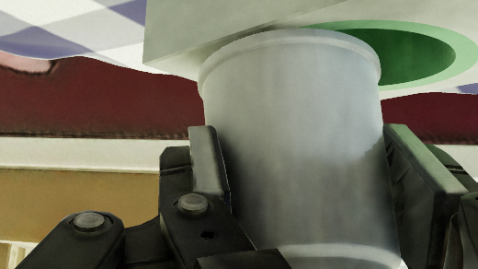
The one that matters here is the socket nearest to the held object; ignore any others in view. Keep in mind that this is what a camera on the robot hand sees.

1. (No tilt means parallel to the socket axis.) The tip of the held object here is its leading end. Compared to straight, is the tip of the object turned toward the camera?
No
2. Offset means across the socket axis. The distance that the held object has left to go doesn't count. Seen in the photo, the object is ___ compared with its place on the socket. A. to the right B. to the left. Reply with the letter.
B
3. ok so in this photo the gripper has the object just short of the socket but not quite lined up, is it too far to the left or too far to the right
too far to the left
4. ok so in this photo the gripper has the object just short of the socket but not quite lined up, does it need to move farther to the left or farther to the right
farther to the right
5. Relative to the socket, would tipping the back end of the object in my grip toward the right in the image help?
No
